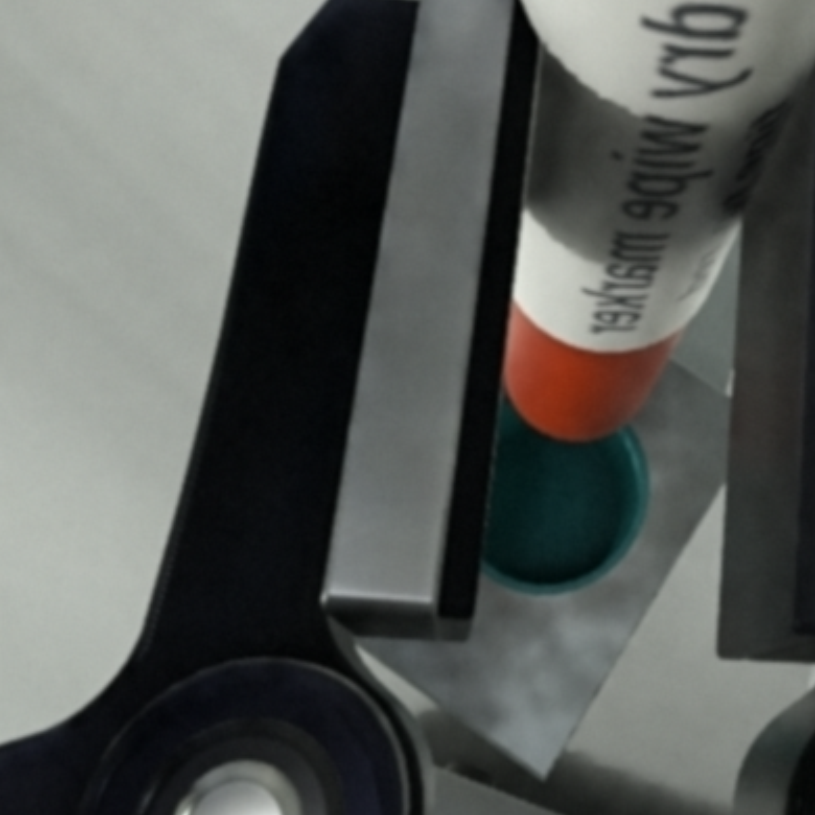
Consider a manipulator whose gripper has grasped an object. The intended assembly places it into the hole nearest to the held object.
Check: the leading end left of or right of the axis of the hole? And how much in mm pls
right, 2 mm
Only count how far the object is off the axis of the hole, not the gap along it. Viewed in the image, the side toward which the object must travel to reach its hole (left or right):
Left
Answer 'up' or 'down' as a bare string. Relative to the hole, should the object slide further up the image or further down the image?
down
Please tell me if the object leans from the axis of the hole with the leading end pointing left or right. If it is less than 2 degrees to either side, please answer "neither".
neither
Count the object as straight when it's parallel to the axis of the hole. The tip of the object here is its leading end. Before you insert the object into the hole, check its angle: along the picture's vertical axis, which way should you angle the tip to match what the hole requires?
Up
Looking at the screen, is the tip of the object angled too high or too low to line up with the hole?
Too low
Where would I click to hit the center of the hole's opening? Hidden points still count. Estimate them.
(549, 486)
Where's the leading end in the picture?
(579, 367)
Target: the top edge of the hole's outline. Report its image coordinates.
(555, 393)
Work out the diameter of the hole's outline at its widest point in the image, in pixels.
193 px
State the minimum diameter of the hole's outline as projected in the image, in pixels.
182 px
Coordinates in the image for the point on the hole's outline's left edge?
(456, 484)
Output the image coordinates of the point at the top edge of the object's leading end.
(583, 295)
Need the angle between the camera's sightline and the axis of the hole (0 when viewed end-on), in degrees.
8 degrees
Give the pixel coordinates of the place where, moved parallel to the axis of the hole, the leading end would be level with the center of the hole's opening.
(576, 374)
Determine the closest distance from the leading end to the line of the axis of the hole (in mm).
12 mm
